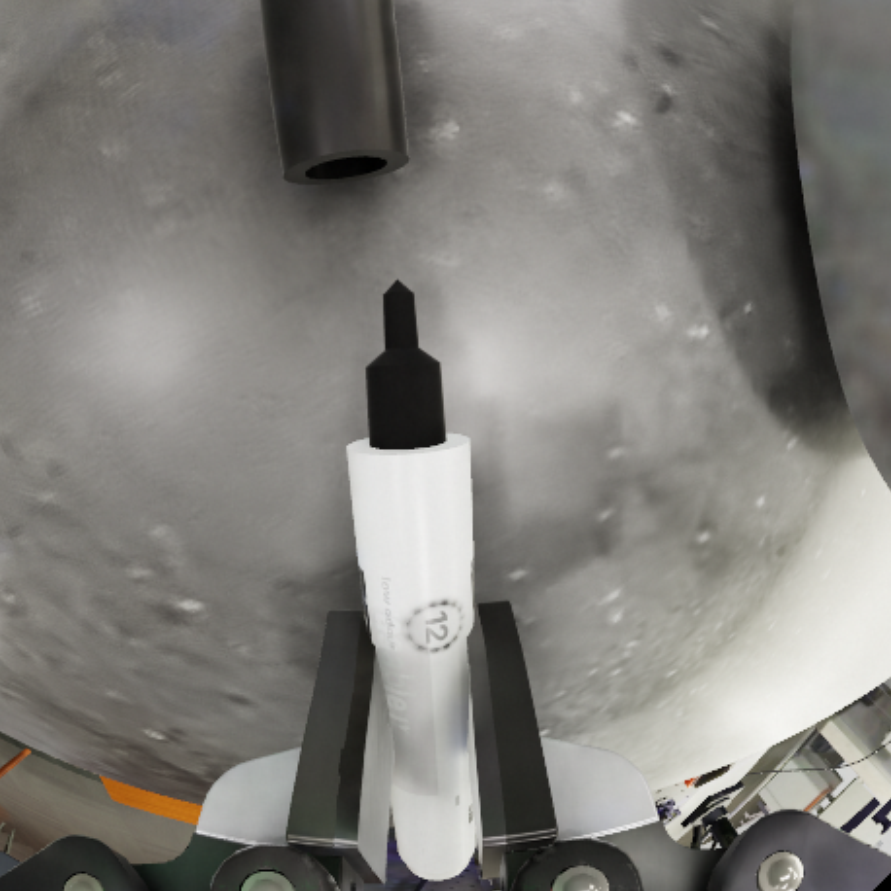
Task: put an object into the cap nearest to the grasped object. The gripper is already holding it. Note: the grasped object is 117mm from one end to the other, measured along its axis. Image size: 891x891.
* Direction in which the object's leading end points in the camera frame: [-0.06, -0.99, -0.08]
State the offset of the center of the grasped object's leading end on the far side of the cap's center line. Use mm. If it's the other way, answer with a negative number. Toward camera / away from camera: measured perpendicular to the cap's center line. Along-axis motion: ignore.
0.4
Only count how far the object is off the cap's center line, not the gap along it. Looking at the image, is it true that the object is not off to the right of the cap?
No
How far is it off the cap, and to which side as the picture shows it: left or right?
4.6 mm to the right
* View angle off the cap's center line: 76 degrees
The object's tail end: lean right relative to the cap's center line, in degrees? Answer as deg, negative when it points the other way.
-4
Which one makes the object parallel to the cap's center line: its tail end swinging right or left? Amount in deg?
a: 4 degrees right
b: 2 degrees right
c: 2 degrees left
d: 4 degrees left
a
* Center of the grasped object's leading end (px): x=397, y=278
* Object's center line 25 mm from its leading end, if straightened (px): x=422, y=460
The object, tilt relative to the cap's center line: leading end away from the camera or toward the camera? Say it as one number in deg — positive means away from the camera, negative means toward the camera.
10
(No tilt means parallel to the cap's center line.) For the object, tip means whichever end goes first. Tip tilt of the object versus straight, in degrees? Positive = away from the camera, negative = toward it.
+10°
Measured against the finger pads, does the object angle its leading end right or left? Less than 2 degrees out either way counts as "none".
none
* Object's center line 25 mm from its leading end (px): x=410, y=472
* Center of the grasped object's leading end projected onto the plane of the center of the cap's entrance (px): x=382, y=164
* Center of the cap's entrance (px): x=346, y=168
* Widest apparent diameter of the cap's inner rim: 83 px
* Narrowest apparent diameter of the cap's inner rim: 20 px
